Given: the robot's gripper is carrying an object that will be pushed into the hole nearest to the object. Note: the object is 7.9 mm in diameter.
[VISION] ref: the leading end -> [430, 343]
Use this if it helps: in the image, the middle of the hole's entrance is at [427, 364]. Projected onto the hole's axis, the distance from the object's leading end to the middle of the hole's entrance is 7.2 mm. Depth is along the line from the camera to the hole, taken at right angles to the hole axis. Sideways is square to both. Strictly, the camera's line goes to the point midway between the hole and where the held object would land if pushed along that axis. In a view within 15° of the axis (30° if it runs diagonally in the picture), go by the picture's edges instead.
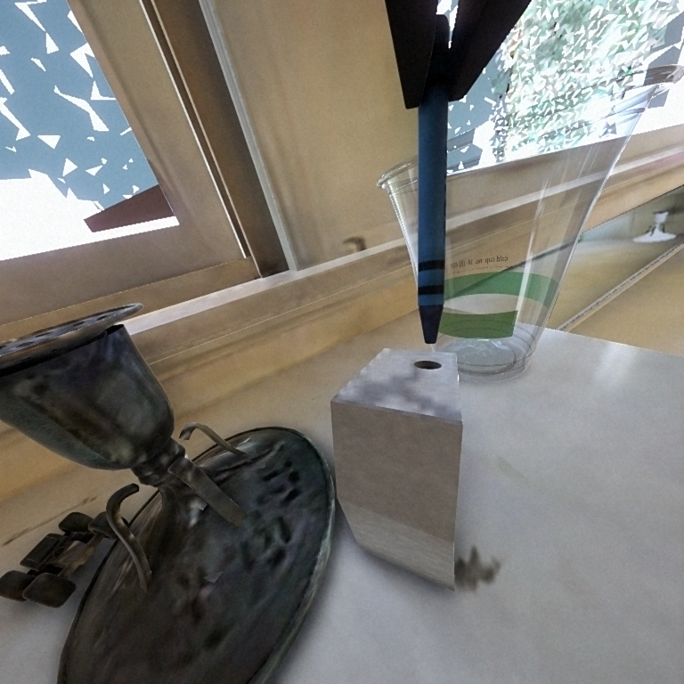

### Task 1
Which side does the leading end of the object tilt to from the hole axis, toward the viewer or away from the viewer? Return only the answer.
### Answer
Toward
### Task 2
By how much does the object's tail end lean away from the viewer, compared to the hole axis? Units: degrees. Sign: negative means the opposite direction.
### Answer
3.8
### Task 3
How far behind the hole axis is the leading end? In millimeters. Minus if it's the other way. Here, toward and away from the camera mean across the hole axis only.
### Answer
0.8
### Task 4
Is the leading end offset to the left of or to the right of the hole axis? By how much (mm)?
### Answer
0.7 mm right
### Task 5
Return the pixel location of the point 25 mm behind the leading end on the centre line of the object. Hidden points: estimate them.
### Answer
[431, 264]
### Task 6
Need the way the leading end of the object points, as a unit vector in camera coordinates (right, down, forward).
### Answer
[0.05, 0.99, 0.15]
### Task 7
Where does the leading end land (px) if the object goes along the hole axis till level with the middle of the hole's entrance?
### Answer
[429, 364]
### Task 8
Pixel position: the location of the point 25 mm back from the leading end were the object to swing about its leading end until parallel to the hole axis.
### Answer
[433, 263]
